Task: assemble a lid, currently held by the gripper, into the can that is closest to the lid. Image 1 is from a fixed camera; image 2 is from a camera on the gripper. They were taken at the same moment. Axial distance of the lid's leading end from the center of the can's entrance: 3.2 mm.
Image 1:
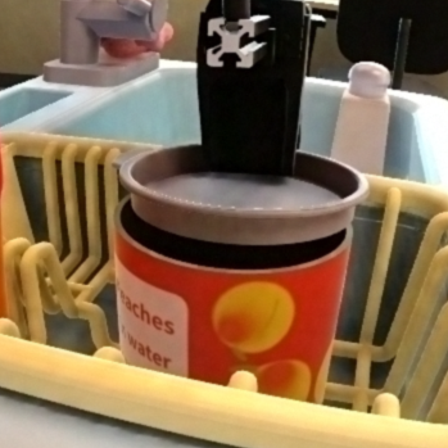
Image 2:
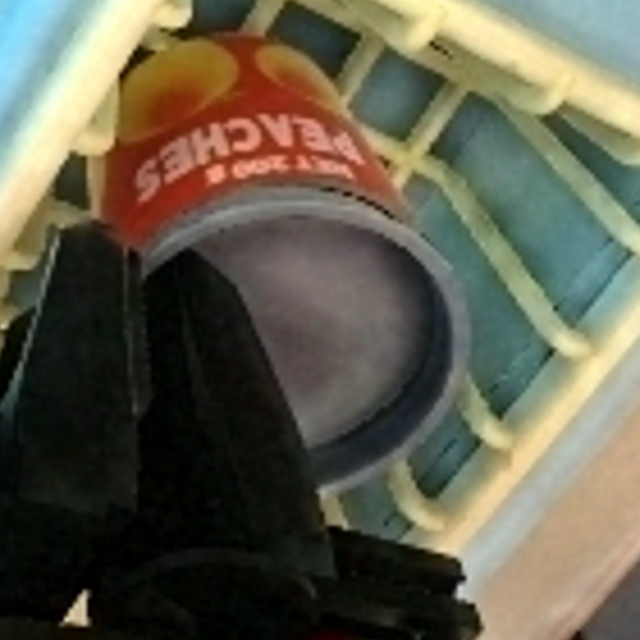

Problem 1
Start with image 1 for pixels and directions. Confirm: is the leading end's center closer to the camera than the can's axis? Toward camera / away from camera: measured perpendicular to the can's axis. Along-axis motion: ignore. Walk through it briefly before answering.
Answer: Image 1: leading end at [243, 202], can at [233, 216]
Image 2: leading end at [272, 327], can at [275, 325]
Let g be the gap along the axis, d the offset away from image 1's camera, and s the offset to the right in image 1
s ≈ 2.2 mm
In image 1 it looks 3.8 mm out along the axis: 0.92 g + 0.4 d = 3.8
In image 2 it looks -0.5 mm across the axis (right is positive): -0.82 d + 0.57 s = -0.5
Solving: g = 3.2 mm, d = 2.1 mm
Answer: No

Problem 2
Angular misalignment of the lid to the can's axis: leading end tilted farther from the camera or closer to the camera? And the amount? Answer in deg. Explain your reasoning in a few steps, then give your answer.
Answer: If it were straight, the lid would be seen about 68° from end-on
It's seen about 72° from end-on
Its tail end leans 72 - 68 = 4° farther from the camera, so its leading end points closer to the camera
Answer: 4 degrees closer

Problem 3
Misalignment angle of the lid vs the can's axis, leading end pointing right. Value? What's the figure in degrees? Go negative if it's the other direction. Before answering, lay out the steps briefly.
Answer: Leading end at [243, 202]
10 mm back along its center line: [245, 166]
If it were straight, that would be at [246, 167]
The difference has a component of 0.7 px left
At about 3.85 px/mm, that's 0.7 / 3.85 = 0.2 mm
Its tail end leans asin(0.2 / 10) = 1° that way, so its leading end points right
Answer: 1

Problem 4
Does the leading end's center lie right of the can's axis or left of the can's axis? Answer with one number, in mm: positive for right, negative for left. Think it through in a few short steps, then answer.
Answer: Leading end at [243, 202], can at [233, 216]
Gap along the axis ≈ 3.2 mm
Pushed straight in, it lands at [242, 213]
Its miss has a component of 8.2 px right
Scale that way ≈ 3.76 px/mm
Offset = 8.2 / 3.76 = 2.2 mm
Answer: 2.2
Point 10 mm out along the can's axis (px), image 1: [236, 180]
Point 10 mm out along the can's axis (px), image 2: [288, 368]
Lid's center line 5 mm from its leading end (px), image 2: [277, 349]
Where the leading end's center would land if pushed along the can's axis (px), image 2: [268, 314]
